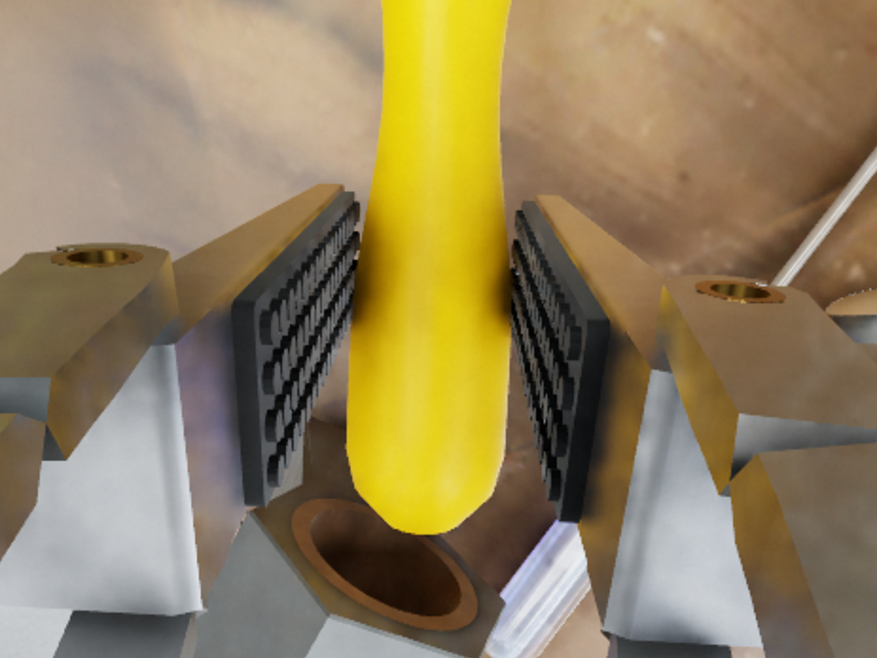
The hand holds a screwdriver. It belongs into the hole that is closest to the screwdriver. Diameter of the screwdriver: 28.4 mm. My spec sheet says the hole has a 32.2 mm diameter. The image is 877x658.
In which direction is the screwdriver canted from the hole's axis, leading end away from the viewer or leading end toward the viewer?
away
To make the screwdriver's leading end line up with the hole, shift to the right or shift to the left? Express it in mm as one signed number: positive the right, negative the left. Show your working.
Leading end at [422, 517], hole at [387, 559]
Gap along the axis ≈ 10.6 mm
Pushed straight in, it lands at [396, 562]
Its miss has a component of 9.6 px to the right
Scale that way ≈ 5.24 px/mm
Offset = 9.6 / 5.24 = 1.8 mm
Final answer: -1.8
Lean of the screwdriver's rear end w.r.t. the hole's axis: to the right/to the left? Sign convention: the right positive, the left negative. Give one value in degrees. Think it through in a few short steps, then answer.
Leading end at [422, 517]
50 mm back along its center line: [431, 241]
If it were straight, that would be at [563, 278]
The difference has a component of 130.8 px to the left
At about 6.02 px/mm, that's 130.8 / 6.02 = 21.7 mm
Its rear end leans asin(21.7 / 50) = 26° that way, so its leading end points to the right
Final answer: -26
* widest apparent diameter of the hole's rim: 170 px
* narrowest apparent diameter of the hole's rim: 74 px
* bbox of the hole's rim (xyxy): [309, 509, 461, 616]
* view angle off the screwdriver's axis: 65°
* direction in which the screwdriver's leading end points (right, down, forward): [-0.03, 0.93, 0.36]
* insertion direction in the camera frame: [-0.47, 0.83, 0.30]
